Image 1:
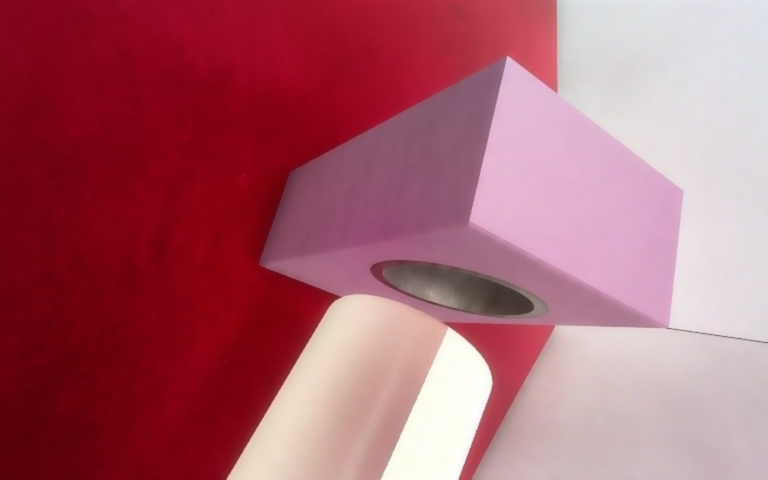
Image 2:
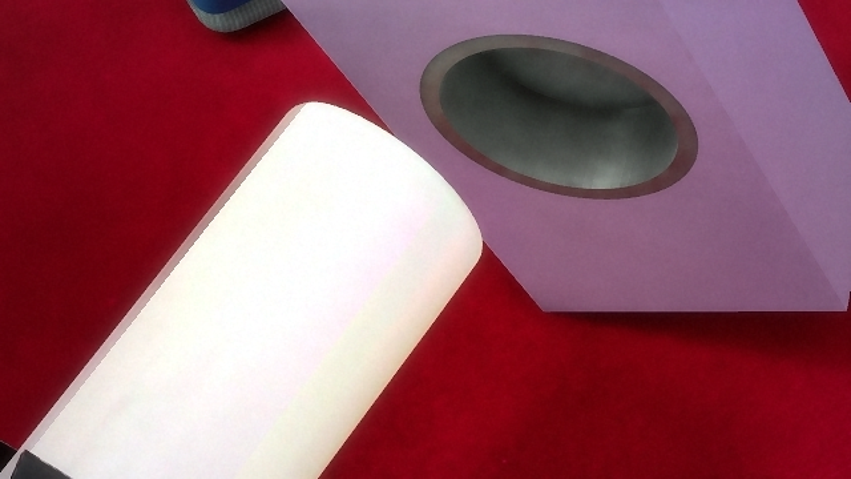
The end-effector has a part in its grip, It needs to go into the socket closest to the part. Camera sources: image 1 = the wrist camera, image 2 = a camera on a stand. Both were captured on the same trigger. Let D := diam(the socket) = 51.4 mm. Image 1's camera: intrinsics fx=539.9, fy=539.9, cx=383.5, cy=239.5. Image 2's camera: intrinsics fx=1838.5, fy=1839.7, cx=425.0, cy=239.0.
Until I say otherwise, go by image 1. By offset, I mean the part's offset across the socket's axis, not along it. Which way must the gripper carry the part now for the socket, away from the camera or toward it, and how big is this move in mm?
Away from the camera, 28.3 mm.
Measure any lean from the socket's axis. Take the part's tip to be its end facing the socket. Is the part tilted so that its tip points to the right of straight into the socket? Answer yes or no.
yes
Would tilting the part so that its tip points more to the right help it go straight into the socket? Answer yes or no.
no
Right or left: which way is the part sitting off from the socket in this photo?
left
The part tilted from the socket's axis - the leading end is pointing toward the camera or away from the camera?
Away
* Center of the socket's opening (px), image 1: x=456, y=292
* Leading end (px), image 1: x=409, y=346
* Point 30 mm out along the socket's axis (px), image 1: x=435, y=381
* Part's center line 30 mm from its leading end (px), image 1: x=359, y=450
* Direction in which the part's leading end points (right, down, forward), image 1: [0.43, -0.74, 0.51]
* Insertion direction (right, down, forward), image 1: [0.26, -0.92, 0.29]
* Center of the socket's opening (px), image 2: x=557, y=121
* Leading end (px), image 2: x=387, y=181
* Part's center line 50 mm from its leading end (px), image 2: x=240, y=372
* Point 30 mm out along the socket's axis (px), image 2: x=522, y=244
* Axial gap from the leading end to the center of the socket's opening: 24.6 mm
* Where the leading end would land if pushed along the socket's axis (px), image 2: x=419, y=83
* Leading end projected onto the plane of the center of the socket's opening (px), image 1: x=430, y=262
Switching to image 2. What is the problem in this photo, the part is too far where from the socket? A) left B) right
A
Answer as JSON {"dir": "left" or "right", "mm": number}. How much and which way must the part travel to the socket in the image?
{"dir": "right", "mm": 29.9}
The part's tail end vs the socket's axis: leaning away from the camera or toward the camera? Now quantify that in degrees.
Away, 6 deg
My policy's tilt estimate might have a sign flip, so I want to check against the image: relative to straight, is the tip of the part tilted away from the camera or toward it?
The tip is tilted toward the camera.
